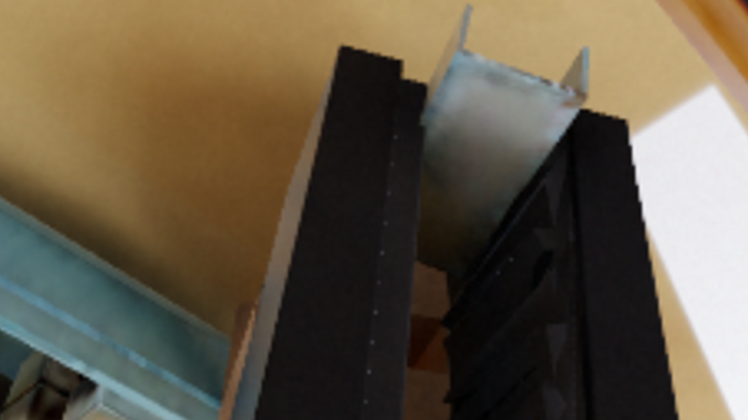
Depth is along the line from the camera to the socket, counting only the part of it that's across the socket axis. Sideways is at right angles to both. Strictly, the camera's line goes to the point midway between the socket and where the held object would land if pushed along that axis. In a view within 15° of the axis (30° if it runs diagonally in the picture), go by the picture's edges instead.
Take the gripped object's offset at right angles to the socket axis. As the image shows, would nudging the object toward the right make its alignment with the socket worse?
No
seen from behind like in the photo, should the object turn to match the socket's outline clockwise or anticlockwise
anticlockwise
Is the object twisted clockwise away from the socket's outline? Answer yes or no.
Yes
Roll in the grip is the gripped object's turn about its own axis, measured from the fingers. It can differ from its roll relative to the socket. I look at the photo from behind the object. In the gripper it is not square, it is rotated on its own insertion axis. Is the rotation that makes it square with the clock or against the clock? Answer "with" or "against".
against
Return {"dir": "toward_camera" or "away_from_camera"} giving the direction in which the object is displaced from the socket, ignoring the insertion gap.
{"dir": "away_from_camera"}
